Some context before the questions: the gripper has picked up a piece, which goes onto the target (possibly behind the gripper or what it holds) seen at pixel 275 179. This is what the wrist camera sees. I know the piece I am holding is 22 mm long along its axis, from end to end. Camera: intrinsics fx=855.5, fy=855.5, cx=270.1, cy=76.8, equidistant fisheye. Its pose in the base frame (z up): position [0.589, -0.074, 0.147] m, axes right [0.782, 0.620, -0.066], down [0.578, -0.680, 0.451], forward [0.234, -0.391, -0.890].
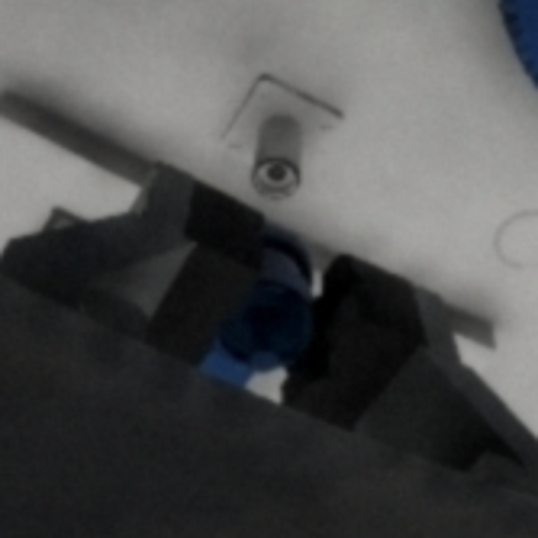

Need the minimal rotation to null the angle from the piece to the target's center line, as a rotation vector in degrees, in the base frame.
[12, 3, 0]

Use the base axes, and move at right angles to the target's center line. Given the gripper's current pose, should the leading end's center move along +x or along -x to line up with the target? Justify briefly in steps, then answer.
Move right ≈ 1.0 mm, along [0.84, 0.55, 0.00]
Move to the far side ≈ 5.0 mm, along [0.55, -0.84, 0.00]
x: 1.0 × 0.84 + 5.0 × 0.55 = 3.6 mm
=> +x

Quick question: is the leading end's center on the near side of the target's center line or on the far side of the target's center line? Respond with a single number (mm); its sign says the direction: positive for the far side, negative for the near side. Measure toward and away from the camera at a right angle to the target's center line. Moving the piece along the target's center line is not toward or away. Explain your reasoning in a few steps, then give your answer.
Leading end at (259, 270), target at (275, 179)
Gap along the axis ≈ 30.2 mm
Pushed straight on, it lands at (273, 155)
Its miss has a component of 24.5 px to the near side
Scale that way ≈ 4.94 px/mm
Offset = 24.5 / 4.94 = 5.0 mm
=> -5.0

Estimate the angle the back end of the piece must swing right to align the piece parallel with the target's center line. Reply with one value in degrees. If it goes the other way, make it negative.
-4

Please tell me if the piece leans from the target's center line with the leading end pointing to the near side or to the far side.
far side

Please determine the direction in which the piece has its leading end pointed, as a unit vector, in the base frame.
[0.05, -0.21, -0.98]

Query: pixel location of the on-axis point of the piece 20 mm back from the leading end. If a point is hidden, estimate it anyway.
(262, 350)

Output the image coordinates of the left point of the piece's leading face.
(206, 265)

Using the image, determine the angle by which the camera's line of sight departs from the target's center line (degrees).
34°

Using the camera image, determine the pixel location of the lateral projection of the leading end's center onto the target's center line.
(262, 297)

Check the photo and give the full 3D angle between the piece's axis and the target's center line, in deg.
13°
